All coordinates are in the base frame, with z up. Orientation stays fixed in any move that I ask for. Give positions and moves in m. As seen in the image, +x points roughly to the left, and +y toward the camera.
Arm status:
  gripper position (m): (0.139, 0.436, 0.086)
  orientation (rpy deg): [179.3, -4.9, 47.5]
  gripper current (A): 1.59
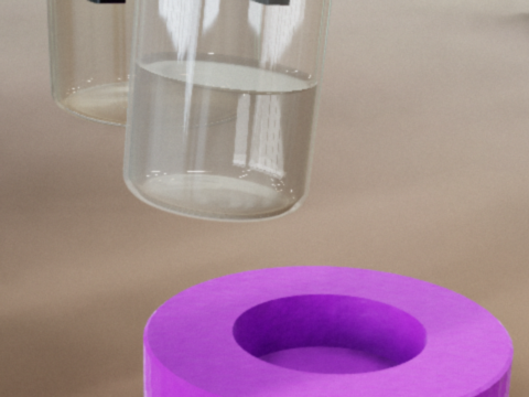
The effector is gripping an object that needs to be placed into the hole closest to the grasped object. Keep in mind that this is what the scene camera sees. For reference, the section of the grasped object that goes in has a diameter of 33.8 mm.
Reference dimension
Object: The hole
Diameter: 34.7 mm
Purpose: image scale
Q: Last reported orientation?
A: [179.3, -4.9, 47.5]
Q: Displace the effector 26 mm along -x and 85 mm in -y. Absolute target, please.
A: (0.113, 0.351, 0.086)
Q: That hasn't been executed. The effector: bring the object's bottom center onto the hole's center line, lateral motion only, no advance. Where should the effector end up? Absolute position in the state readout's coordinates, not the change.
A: (0.116, 0.452, 0.086)
